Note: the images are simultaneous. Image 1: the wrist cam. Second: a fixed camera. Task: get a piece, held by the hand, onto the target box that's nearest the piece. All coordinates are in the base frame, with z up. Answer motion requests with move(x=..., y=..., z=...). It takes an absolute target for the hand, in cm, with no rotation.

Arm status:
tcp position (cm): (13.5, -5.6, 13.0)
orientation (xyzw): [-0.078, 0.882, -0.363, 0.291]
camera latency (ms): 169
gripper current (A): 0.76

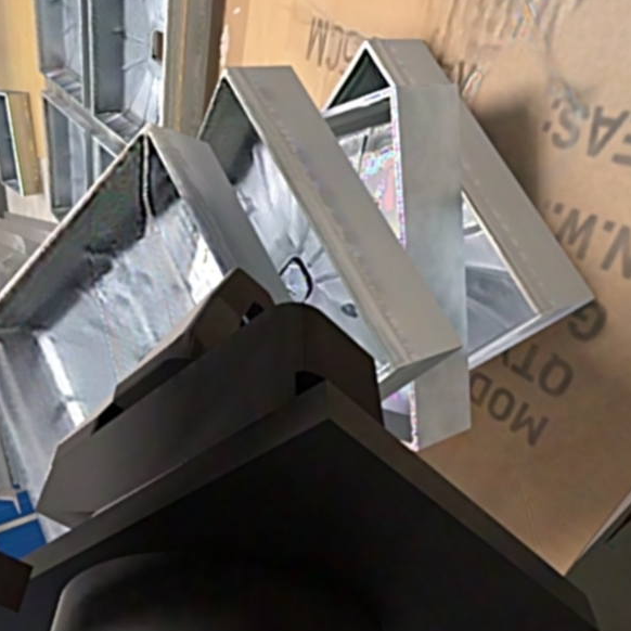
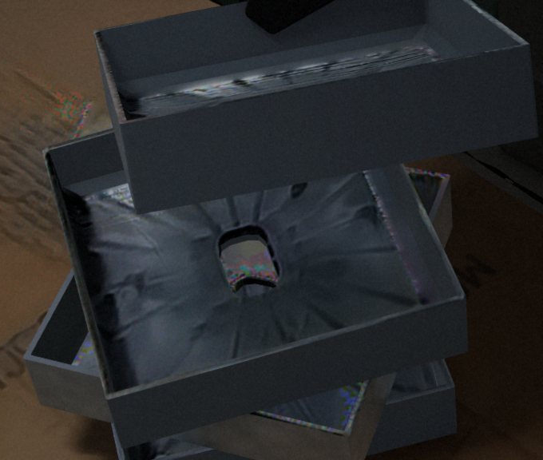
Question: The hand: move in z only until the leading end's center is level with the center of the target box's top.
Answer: move(x=13.5, y=-5.6, z=8.6)
